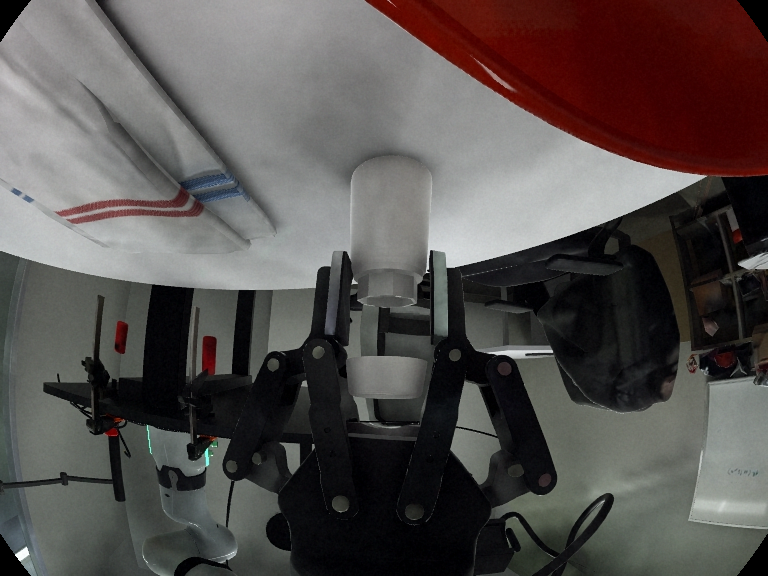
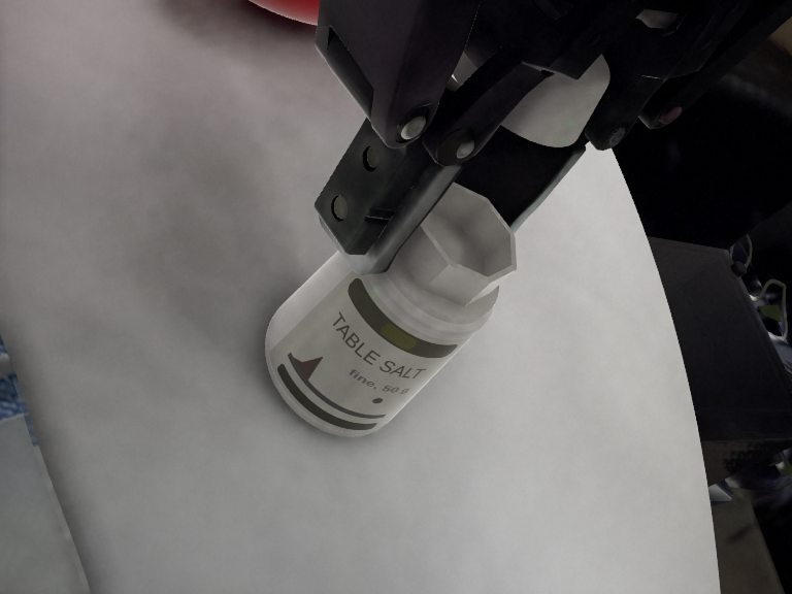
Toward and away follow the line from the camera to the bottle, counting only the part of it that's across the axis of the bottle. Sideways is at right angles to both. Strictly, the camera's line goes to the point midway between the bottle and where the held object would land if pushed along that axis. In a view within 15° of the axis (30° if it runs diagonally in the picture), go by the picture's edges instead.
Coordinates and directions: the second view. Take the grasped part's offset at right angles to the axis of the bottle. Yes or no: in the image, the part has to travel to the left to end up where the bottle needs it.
No

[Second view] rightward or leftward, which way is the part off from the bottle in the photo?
leftward

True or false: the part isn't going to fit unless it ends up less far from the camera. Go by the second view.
True

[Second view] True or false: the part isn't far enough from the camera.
False

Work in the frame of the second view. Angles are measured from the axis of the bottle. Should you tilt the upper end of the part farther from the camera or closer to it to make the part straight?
closer

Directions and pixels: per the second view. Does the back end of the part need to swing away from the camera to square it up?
No

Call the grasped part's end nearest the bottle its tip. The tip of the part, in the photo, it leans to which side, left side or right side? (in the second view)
right
